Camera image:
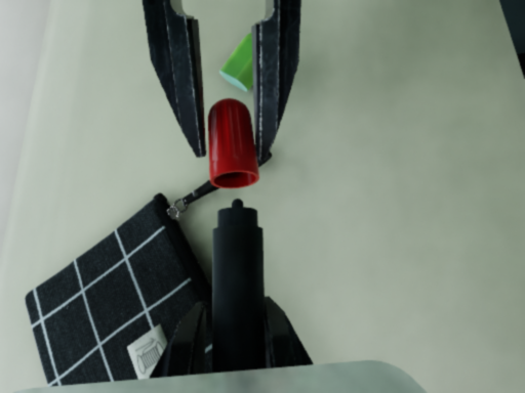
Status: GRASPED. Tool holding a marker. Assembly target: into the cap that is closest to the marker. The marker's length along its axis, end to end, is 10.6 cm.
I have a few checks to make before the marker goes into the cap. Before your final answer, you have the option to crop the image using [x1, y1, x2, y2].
[140, 140, 370, 370]
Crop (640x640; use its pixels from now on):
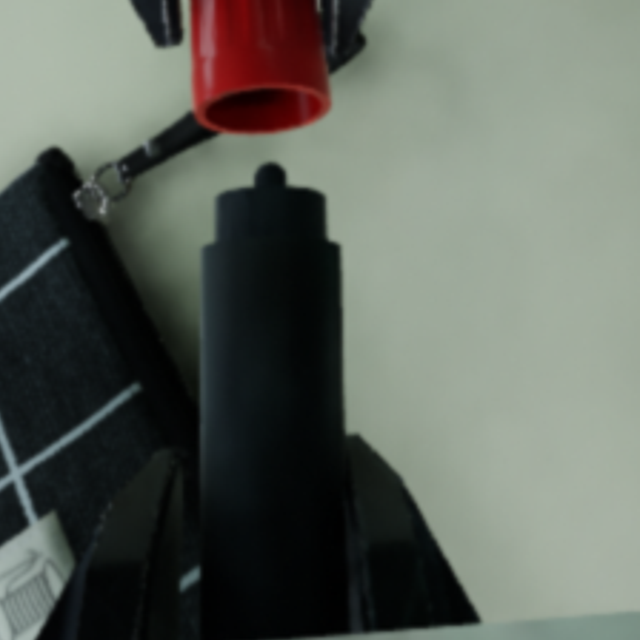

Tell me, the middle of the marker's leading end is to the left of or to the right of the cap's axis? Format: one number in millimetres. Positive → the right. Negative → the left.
0.3
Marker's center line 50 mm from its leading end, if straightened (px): (304, 546)

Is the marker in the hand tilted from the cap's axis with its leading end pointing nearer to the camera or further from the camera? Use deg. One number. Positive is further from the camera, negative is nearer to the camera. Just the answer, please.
-3

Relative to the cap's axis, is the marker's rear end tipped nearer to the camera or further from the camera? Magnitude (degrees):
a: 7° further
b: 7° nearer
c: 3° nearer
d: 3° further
d
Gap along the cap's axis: 7.7 mm
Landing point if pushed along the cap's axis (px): (265, 111)
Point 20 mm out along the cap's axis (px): (275, 248)
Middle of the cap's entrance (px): (263, 110)
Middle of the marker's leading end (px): (270, 162)

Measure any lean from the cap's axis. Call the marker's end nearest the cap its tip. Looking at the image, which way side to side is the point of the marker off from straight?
Right

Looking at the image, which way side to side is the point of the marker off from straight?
Right
